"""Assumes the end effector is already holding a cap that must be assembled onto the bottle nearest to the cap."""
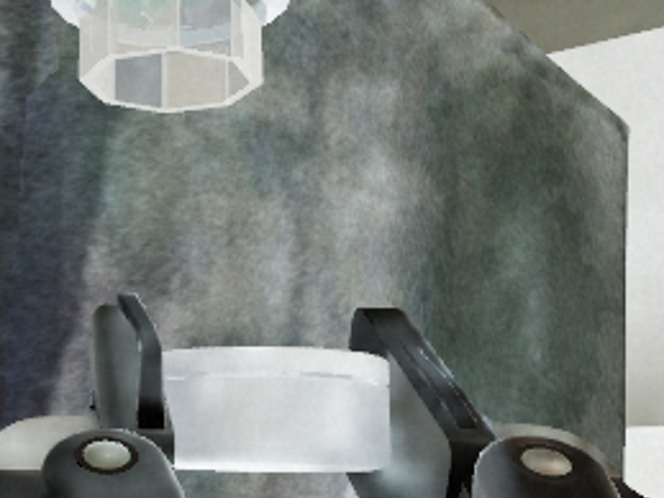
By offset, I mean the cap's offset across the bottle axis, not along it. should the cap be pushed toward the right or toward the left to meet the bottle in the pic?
toward the left

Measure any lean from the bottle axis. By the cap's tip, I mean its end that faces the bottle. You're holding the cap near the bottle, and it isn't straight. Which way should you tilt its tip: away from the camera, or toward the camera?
away
